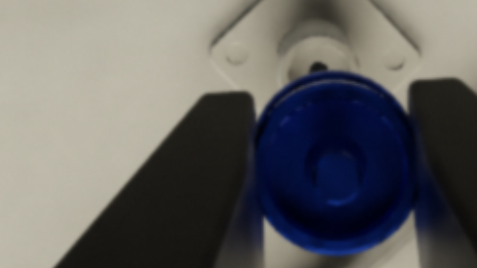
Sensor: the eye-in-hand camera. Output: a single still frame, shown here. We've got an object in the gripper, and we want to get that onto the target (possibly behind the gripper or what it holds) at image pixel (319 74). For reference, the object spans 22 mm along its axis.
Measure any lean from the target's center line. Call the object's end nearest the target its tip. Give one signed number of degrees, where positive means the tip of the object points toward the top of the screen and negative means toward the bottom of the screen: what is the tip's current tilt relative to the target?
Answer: -6
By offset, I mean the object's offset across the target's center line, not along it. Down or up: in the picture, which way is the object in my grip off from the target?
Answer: down
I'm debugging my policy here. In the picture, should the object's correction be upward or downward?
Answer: Upward
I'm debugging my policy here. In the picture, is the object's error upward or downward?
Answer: Downward
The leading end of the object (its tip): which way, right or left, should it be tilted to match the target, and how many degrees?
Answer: Left, 2°
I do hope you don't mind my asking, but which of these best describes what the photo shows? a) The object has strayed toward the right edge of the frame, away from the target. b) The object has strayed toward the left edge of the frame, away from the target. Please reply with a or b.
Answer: a
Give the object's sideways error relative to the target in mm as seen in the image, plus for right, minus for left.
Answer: +0.9 mm
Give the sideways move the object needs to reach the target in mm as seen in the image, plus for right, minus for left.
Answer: -0.9 mm
